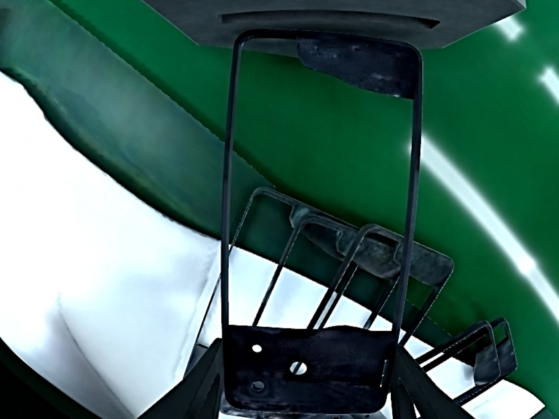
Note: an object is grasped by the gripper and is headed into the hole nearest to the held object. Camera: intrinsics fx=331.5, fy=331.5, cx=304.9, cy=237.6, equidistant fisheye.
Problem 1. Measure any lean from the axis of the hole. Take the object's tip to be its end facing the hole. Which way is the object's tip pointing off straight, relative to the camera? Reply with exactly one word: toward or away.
away
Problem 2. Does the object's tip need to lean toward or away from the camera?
It needs to lean toward the camera.
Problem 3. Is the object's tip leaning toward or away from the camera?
It's leaning away from the camera.
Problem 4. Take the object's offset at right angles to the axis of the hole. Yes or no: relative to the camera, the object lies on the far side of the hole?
Yes
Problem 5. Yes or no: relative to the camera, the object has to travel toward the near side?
Yes
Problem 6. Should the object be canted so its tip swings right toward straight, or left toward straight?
Left
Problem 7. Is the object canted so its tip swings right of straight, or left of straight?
Right
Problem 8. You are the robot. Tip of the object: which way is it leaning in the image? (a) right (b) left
a
